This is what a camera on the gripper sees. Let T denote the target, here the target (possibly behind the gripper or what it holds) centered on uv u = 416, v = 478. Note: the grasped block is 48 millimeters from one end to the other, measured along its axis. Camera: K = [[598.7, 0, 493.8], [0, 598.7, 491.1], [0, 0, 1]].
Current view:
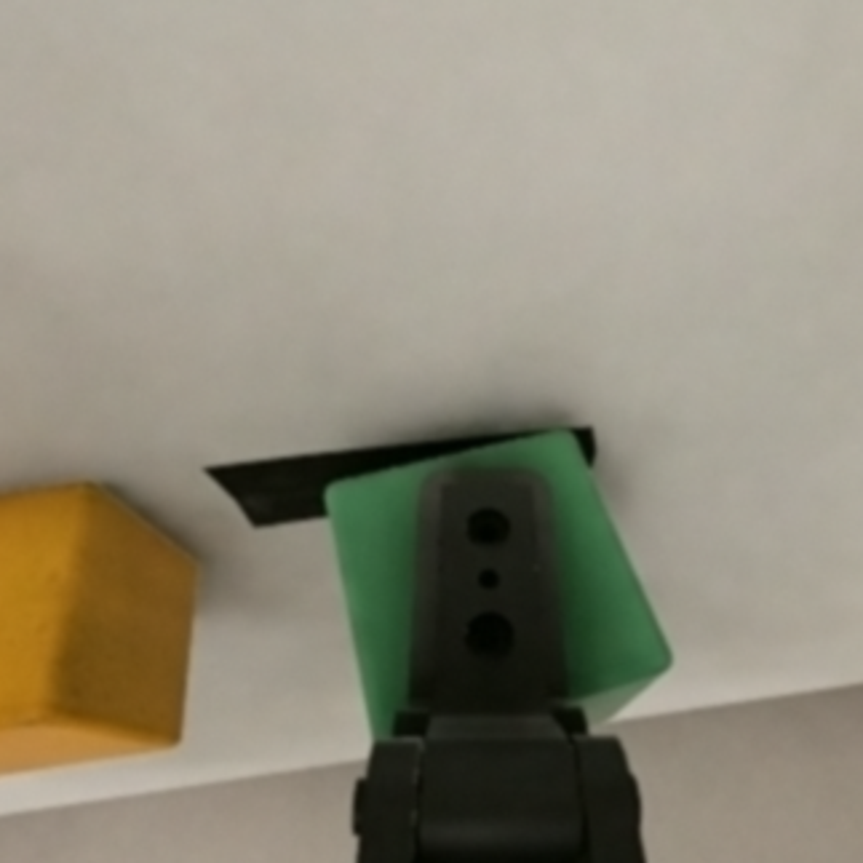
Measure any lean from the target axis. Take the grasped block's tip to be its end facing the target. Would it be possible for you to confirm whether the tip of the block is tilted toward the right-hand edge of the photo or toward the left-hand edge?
It is tilted toward the left-hand edge.
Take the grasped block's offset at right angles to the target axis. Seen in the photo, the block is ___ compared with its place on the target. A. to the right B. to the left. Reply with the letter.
A
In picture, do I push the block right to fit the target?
No
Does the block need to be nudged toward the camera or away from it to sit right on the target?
Away from it
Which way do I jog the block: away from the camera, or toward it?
away
